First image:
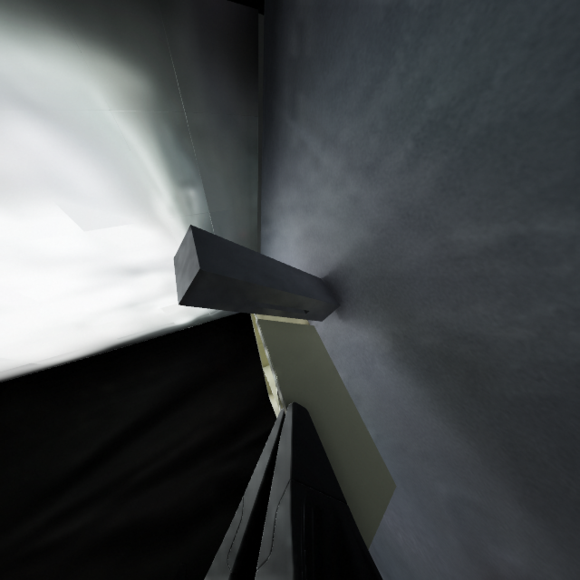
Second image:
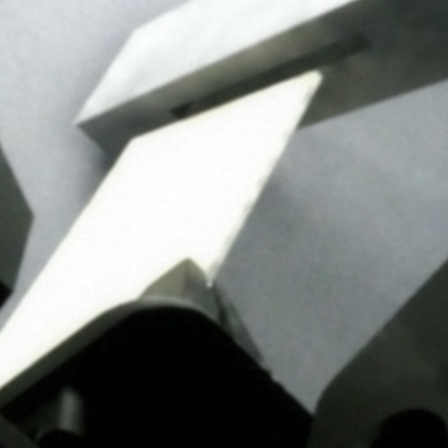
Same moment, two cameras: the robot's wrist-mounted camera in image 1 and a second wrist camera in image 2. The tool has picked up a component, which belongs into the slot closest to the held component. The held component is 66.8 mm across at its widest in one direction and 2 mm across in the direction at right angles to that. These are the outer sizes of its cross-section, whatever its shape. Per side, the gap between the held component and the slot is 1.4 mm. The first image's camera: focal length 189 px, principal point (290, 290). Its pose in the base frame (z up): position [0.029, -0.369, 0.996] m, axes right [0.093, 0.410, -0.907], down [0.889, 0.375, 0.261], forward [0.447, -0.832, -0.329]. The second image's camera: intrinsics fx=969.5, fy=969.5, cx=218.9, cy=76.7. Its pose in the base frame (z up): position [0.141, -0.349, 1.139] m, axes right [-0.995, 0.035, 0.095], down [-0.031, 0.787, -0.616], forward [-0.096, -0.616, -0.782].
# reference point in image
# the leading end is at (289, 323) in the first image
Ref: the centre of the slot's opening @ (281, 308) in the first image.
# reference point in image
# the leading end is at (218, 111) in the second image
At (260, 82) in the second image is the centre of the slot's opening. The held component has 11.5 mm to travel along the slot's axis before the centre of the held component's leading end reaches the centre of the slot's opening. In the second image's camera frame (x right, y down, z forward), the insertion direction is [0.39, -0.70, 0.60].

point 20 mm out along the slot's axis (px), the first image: (292, 329)
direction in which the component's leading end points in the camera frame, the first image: [-0.37, -0.75, 0.55]
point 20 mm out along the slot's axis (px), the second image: (228, 143)
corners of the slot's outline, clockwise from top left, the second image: (168, 110), (360, 31), (374, 46), (180, 122)
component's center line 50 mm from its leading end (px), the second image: (115, 277)
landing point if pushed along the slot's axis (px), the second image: (236, 77)
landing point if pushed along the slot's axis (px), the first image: (283, 311)

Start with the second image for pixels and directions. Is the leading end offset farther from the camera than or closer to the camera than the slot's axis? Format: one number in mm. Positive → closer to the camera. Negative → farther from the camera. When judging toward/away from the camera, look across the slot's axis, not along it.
-3.1

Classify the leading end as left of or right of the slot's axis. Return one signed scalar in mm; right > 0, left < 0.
-5.6

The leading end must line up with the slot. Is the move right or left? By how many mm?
right, 5.6 mm

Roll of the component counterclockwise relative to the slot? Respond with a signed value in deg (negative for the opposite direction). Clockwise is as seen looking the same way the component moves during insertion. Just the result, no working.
-1

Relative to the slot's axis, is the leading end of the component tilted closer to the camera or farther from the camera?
farther

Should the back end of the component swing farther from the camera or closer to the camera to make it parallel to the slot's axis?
farther
